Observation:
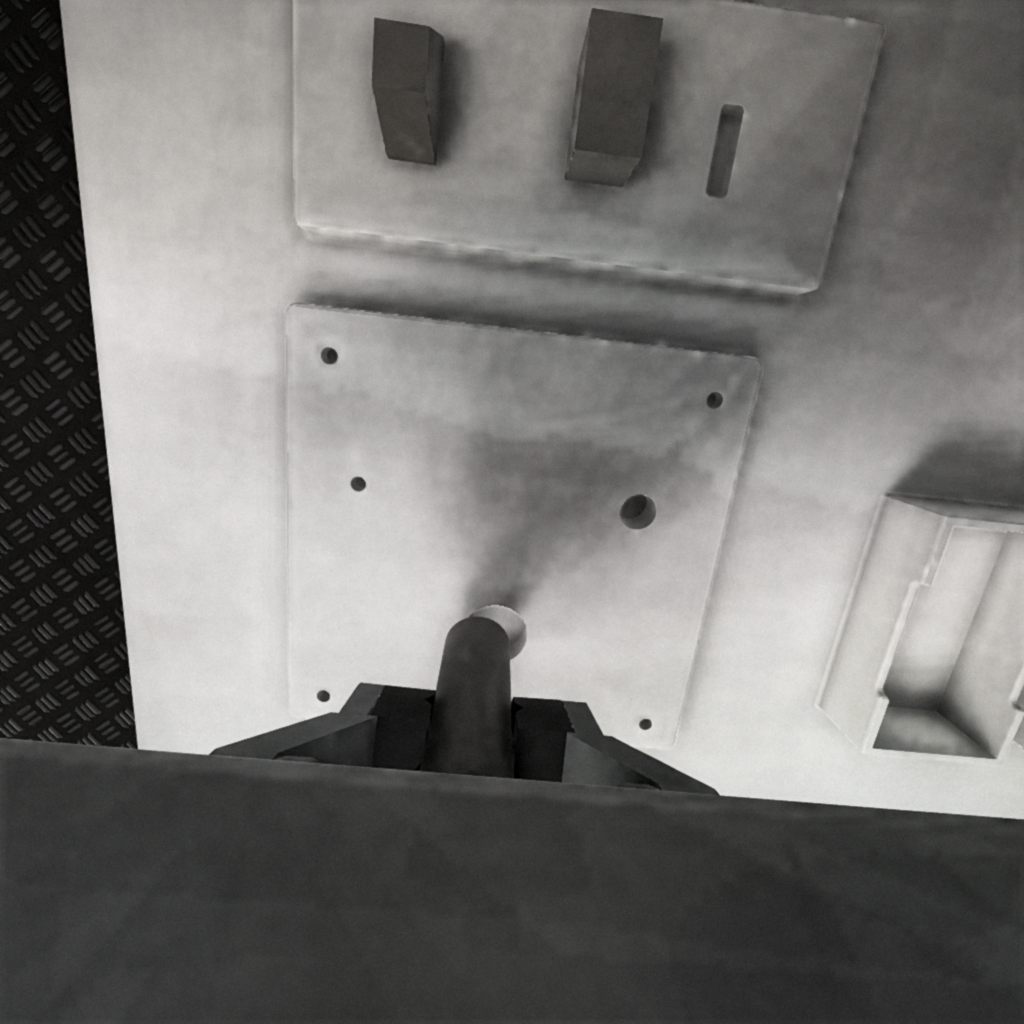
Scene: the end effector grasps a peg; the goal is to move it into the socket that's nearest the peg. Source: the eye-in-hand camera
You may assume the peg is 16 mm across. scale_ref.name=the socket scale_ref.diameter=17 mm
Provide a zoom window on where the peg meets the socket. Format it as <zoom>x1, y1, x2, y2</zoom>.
<zoom>330, 550, 620, 840</zoom>
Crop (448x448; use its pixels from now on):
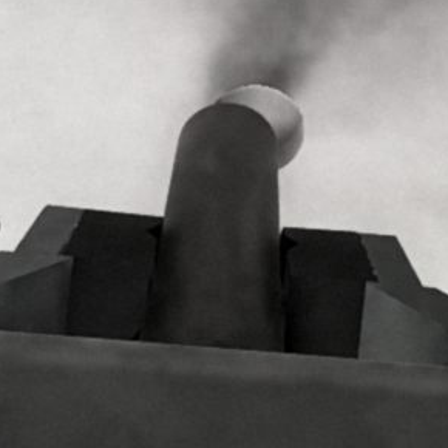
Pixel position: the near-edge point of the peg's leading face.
(230, 101)
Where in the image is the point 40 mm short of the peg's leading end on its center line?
(212, 338)
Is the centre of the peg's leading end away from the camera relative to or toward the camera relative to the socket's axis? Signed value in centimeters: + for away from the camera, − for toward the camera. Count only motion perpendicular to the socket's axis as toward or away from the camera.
-0.26
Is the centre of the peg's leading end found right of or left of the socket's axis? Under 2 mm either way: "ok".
Left
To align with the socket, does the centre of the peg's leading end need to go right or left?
Right
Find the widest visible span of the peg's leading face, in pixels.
100 px
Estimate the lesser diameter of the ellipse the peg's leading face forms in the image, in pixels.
87 px
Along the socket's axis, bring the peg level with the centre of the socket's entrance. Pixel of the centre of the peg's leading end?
(230, 116)
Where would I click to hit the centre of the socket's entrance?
(255, 131)
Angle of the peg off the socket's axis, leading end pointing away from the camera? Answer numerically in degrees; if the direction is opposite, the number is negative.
-1
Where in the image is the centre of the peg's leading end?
(227, 145)
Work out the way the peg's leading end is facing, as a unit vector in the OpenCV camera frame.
[-0.02, -0.29, 0.96]
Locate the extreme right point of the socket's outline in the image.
(304, 134)
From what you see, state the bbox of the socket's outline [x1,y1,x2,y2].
[206, 86, 304, 175]
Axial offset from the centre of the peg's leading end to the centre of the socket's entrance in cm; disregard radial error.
0.98 cm
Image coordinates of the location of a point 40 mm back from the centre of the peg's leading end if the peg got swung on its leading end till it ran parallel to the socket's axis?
(208, 332)
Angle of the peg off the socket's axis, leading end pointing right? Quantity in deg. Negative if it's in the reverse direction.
-1
